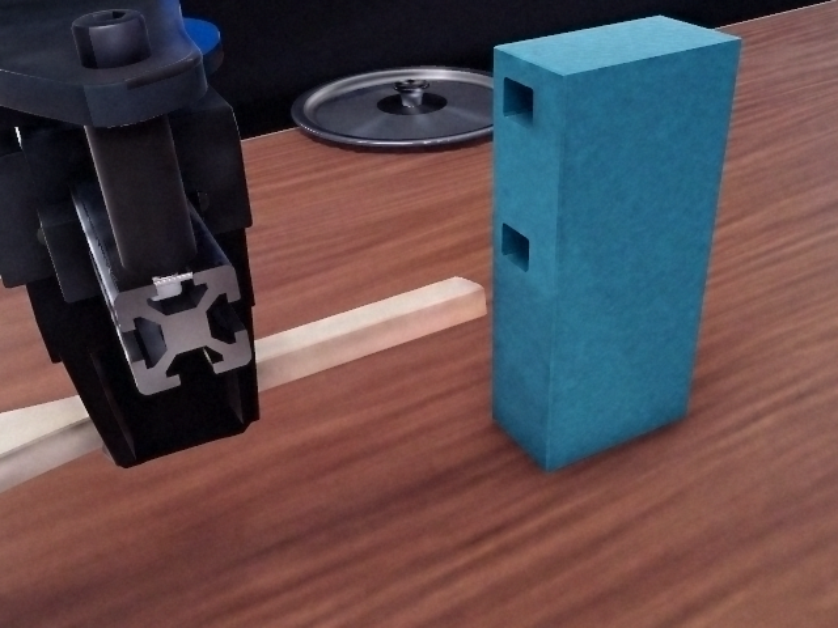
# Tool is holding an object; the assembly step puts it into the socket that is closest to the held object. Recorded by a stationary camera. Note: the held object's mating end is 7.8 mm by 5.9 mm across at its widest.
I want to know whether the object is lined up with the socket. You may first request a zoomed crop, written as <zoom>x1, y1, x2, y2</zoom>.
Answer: <zoom>260, 110, 590, 440</zoom>
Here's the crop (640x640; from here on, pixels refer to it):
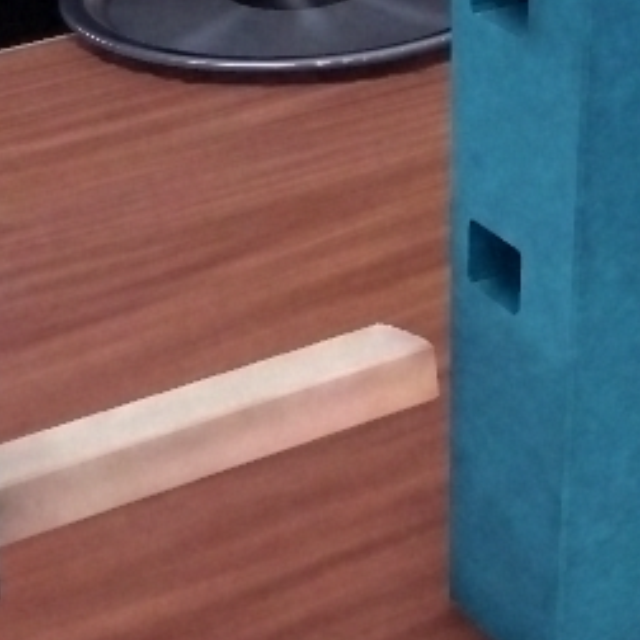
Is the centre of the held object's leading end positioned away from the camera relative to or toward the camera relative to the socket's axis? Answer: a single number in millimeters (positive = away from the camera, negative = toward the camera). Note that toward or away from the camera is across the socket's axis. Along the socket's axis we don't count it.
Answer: 0.7
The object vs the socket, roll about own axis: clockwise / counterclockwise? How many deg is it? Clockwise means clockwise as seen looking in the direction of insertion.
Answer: counterclockwise, 7°
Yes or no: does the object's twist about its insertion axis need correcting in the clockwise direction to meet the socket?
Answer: Yes
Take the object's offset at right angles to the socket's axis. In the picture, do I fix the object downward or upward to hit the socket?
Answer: Fix it upward in the picture.
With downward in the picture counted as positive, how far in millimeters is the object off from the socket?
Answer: +6.0 mm
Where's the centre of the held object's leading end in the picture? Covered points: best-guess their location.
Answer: x=417, y=358
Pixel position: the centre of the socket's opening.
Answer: x=493, y=267
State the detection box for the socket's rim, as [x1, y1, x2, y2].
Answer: [468, 219, 521, 313]
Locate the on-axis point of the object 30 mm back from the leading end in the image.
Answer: x=112, y=455
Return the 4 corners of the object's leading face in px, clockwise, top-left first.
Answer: x=394, y=317, x=436, y=342, x=440, y=399, x=399, y=372
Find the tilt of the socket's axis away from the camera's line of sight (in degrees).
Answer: 61°
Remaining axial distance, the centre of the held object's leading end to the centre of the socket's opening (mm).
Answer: 9.9 mm
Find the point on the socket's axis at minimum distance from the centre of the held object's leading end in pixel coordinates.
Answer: x=401, y=294
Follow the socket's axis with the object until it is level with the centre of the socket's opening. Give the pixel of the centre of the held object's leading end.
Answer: x=508, y=329
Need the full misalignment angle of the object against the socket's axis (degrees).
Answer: 1°
